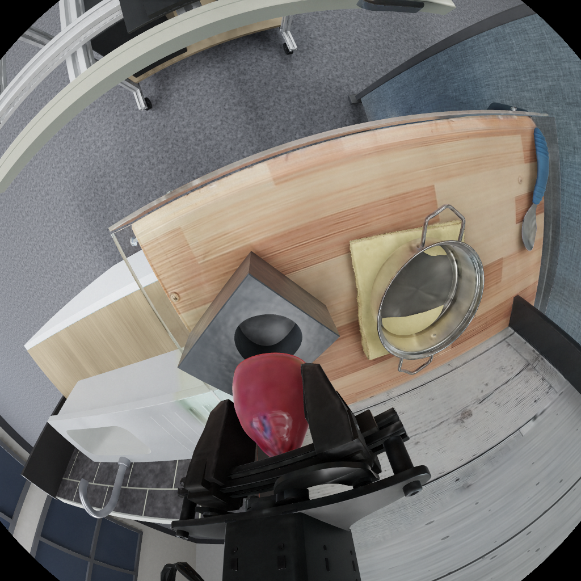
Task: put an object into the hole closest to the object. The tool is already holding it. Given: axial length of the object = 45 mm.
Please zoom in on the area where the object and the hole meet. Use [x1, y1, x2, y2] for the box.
[150, 280, 370, 500]
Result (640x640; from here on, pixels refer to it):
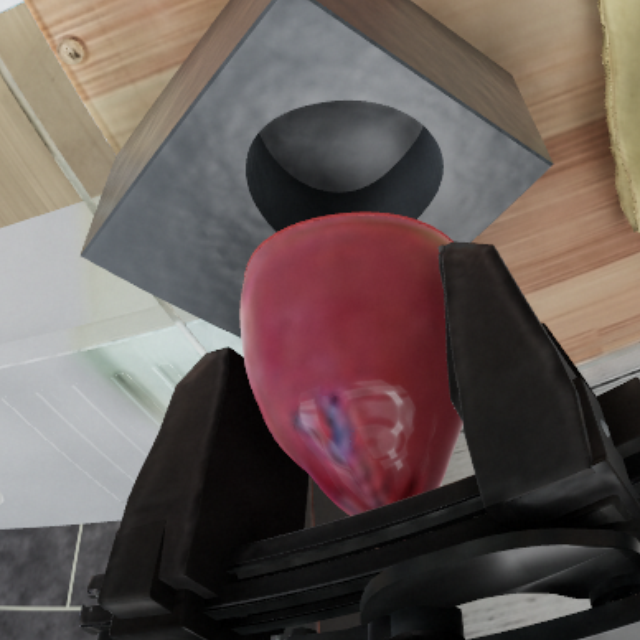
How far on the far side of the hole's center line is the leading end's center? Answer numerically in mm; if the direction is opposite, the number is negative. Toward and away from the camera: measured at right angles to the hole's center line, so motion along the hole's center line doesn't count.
2
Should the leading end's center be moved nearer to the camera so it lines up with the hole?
yes
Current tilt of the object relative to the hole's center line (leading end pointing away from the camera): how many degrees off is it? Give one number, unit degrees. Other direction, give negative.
-1
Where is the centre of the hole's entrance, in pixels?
(343, 184)
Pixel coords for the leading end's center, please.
(355, 297)
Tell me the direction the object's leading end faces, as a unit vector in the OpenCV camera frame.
[-0.11, -0.45, 0.88]
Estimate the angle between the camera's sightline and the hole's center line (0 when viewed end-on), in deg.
38
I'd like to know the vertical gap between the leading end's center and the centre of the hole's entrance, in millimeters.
32
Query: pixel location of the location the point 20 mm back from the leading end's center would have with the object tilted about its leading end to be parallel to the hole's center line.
(362, 383)
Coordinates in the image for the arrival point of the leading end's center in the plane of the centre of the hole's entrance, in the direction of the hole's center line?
(348, 192)
